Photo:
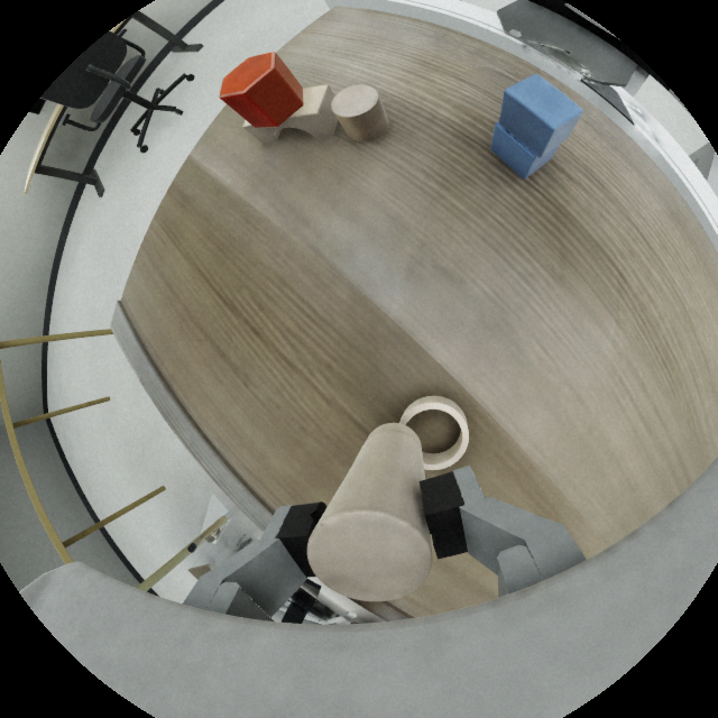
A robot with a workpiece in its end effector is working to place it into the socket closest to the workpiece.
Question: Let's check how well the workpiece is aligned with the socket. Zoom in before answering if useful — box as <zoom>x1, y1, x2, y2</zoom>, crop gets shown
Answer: <zoom>250, 330, 550, 630</zoom>
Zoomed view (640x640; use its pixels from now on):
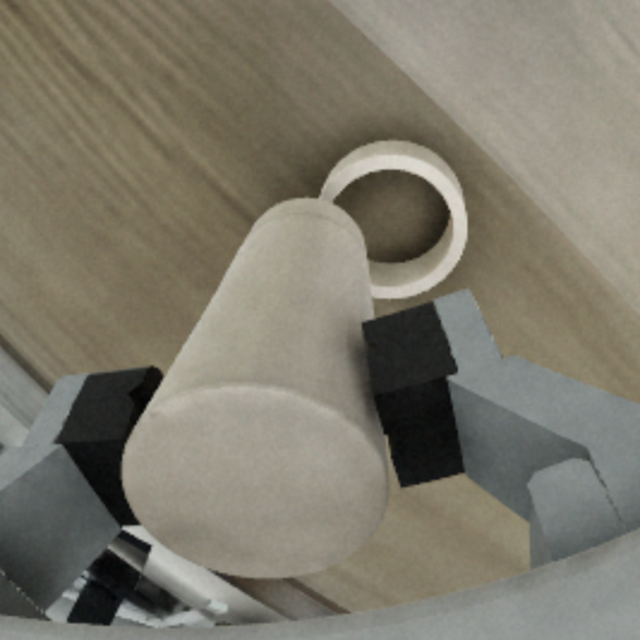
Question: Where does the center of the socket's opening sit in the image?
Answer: (389, 230)
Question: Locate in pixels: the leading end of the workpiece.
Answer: (305, 256)
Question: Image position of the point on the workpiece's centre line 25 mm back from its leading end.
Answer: (298, 292)
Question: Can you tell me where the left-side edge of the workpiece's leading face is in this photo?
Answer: (245, 241)
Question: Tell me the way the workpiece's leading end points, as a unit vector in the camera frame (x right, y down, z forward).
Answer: [0.17, 0.02, 0.99]
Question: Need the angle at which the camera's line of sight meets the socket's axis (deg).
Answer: 23.5
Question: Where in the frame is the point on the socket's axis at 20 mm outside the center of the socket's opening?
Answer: (385, 265)
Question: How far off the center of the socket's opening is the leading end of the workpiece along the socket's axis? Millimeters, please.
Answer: 13 mm
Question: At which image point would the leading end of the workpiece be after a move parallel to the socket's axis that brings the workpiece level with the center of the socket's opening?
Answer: (314, 235)
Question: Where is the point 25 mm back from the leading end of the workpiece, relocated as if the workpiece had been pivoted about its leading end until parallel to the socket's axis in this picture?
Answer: (283, 307)
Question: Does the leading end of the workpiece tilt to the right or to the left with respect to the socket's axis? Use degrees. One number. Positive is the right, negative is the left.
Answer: -4.9
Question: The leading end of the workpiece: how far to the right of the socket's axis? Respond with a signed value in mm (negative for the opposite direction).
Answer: -19
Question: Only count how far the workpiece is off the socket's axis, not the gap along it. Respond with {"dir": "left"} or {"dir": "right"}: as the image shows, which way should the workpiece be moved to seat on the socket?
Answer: {"dir": "right"}
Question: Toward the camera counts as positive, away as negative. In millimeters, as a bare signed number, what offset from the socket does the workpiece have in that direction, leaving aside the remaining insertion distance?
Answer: -6
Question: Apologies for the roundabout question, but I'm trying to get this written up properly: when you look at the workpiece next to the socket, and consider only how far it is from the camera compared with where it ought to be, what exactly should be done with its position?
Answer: Move it closer to the camera
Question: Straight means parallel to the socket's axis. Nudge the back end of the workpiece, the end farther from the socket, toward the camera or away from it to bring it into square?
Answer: Away from it
